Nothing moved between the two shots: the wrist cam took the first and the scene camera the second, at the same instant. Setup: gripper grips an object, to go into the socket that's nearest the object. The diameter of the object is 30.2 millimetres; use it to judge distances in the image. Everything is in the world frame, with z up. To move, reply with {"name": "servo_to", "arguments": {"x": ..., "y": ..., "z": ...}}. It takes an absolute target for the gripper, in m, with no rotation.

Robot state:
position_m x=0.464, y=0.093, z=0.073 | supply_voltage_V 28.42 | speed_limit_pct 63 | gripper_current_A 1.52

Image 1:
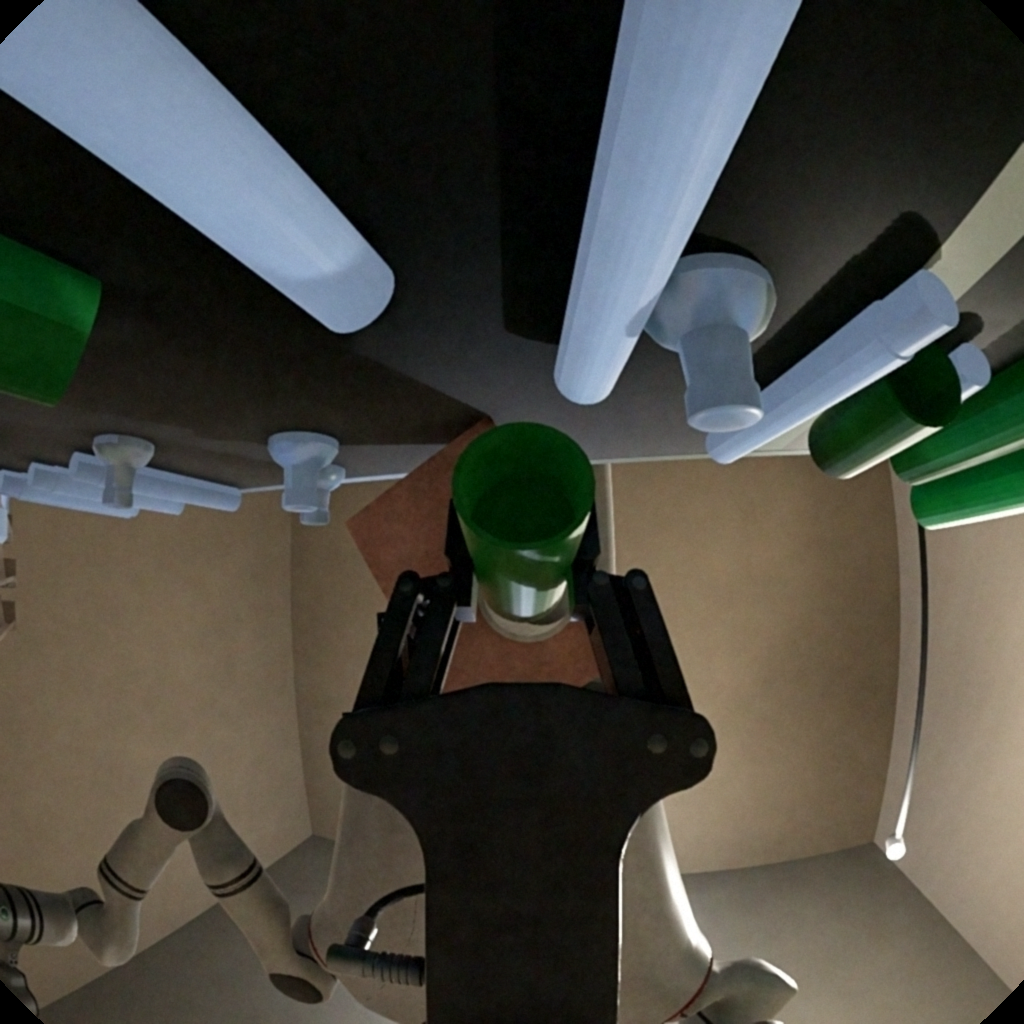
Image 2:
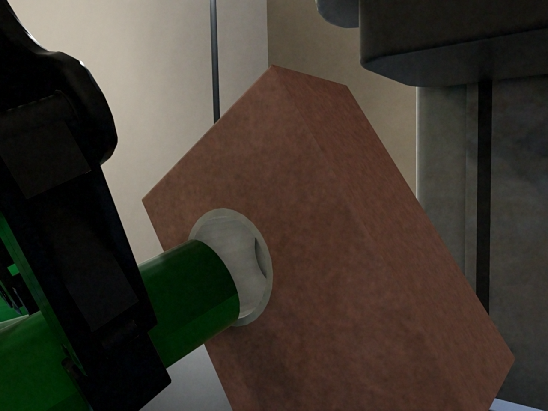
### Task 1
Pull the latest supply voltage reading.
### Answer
28.42 V
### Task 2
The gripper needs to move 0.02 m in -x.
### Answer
{"name": "servo_to", "arguments": {"x": 0.444, "y": 0.093, "z": 0.073}}
